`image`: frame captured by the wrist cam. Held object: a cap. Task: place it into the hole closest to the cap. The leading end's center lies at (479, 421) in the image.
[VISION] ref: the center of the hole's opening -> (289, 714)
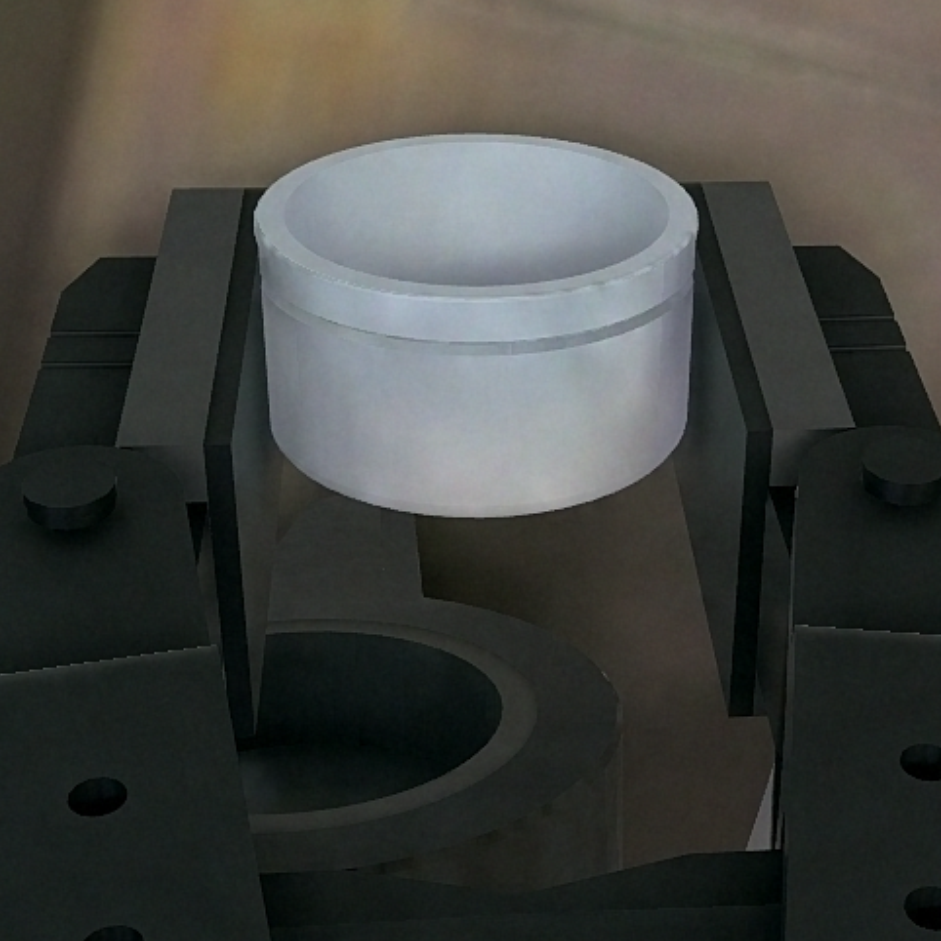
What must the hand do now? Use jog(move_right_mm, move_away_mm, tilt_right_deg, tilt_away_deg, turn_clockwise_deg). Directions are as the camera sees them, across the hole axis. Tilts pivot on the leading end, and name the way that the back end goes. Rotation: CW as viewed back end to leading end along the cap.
jog(-14.6, -1.9, 0, 10, 0)

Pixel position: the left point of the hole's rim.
(71, 726)

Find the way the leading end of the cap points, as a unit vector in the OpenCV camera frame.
[-0.03, 0.89, 0.46]

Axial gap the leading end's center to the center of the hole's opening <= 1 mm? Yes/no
no

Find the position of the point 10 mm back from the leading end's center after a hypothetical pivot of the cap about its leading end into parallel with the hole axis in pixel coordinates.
(476, 288)

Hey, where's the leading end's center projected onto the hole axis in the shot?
(275, 437)

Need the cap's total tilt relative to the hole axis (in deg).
10
